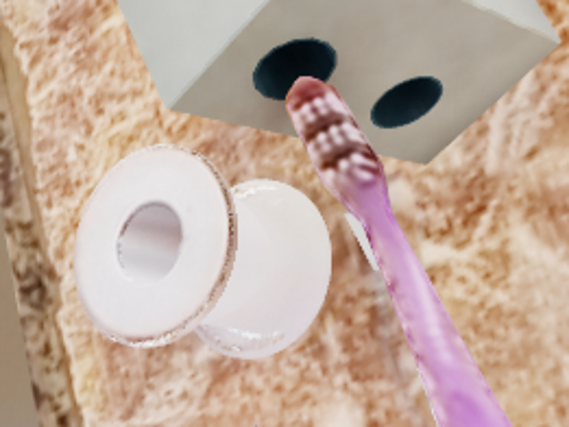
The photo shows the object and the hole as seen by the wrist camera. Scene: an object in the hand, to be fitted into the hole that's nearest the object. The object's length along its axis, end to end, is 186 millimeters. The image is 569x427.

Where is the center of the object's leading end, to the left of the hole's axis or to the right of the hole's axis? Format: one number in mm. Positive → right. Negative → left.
1
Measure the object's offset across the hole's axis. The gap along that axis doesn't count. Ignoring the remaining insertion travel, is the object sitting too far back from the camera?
Yes.
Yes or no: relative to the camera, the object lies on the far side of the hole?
Yes
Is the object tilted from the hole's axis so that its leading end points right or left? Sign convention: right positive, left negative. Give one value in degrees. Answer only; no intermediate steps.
1
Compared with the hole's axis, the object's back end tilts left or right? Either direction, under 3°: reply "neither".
neither
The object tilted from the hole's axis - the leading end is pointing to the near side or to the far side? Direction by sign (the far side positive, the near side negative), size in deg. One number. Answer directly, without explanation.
7
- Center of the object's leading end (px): (306, 86)
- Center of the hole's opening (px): (295, 70)
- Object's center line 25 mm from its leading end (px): (348, 171)
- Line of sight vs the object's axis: 50°
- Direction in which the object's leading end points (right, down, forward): [-0.44, -0.77, 0.47]
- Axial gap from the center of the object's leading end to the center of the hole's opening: 3 mm
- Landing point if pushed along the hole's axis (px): (300, 76)
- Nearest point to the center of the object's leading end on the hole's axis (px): (300, 81)
